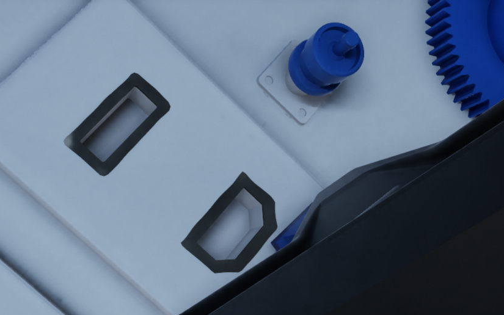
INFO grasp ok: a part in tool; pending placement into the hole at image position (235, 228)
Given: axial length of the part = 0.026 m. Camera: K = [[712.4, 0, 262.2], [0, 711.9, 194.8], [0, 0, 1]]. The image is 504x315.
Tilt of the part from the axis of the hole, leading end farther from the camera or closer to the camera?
Closer

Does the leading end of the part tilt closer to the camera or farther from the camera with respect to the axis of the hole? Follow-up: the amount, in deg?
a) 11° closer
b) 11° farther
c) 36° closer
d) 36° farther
a

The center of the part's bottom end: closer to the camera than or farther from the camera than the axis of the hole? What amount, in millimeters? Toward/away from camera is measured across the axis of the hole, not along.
Farther, 14.3 mm

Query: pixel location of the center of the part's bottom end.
(301, 234)

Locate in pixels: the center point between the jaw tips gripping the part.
(358, 203)

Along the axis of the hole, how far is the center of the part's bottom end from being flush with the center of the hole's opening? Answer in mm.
4.3 mm

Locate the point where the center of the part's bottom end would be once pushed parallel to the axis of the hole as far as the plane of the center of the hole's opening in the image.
(294, 236)
